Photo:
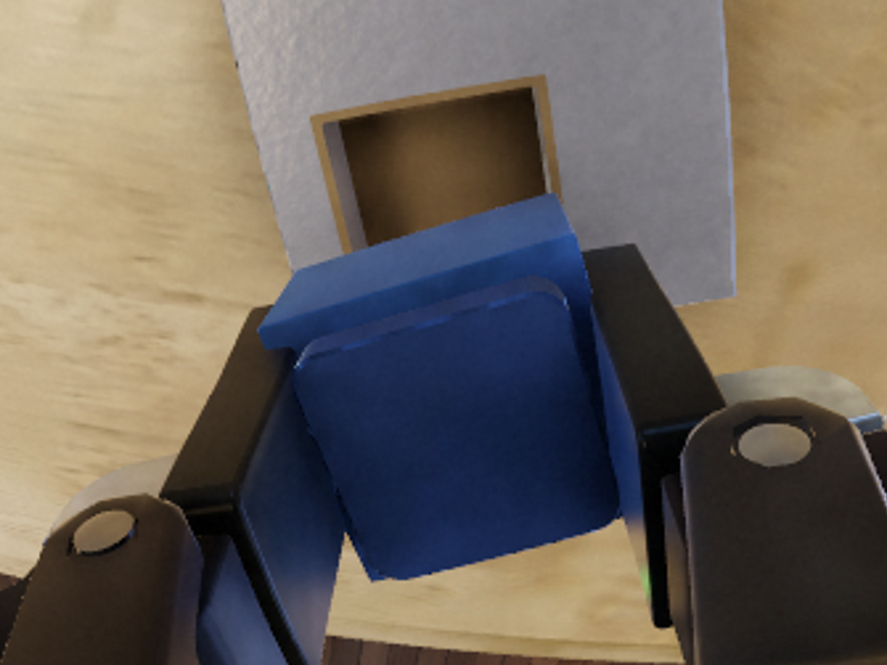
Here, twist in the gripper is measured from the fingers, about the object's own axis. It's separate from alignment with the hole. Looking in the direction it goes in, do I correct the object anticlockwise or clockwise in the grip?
clockwise

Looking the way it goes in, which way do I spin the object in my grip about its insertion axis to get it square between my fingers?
Clockwise

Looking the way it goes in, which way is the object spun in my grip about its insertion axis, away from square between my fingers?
Counterclockwise

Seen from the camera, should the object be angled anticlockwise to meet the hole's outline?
No

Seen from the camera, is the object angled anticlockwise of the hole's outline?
Yes

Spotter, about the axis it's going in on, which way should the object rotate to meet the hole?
Clockwise

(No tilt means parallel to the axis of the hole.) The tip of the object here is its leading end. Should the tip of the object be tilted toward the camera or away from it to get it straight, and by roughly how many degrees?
Toward the camera, 9°

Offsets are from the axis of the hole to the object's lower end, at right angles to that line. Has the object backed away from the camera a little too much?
Yes

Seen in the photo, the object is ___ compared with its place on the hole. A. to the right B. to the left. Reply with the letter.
A

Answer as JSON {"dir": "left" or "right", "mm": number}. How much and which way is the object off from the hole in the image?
{"dir": "right", "mm": 2.1}
